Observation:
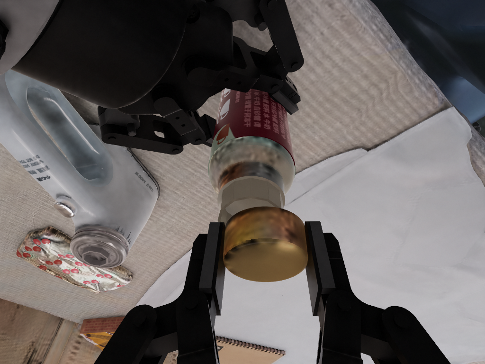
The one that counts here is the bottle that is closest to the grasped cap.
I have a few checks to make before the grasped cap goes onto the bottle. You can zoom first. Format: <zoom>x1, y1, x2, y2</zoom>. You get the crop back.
<zoom>180, 140, 350, 310</zoom>
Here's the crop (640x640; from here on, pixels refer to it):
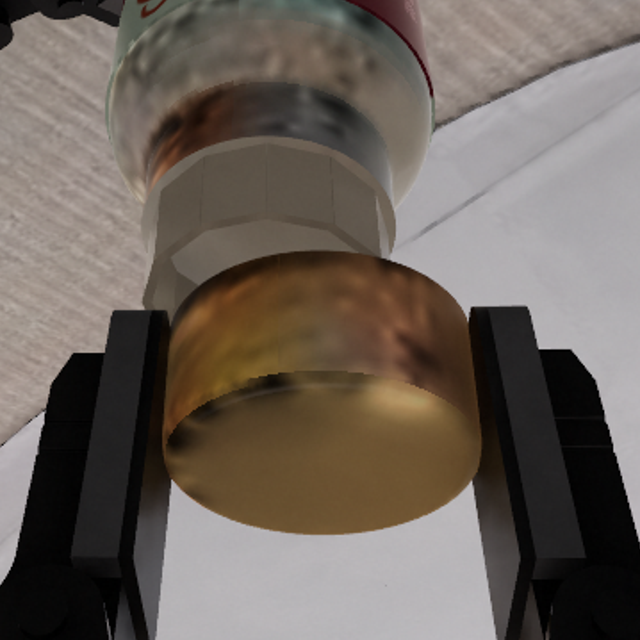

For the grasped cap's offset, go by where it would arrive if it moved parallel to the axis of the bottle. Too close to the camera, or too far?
Too far.

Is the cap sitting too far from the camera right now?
Yes

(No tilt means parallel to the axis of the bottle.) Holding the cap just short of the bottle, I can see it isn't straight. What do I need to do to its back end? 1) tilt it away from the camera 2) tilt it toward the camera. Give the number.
2

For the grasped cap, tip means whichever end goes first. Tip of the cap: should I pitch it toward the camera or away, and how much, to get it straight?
Away, 5.2°

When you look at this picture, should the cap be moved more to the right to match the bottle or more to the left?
left

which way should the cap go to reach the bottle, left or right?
left

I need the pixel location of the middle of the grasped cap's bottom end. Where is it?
[318, 342]

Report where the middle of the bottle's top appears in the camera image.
[267, 302]

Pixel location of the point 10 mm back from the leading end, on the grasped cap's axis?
[319, 407]

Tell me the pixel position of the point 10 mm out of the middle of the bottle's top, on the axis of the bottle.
[267, 359]

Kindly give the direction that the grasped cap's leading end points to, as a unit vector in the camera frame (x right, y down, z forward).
[0.03, -0.73, 0.69]

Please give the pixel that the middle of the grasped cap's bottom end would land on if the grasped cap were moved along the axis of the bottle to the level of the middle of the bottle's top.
[317, 310]

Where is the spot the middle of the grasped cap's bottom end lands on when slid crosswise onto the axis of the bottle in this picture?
[267, 334]

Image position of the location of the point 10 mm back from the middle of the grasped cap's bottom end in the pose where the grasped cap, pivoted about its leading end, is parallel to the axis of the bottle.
[321, 403]

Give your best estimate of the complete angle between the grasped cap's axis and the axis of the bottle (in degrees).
5.3 degrees
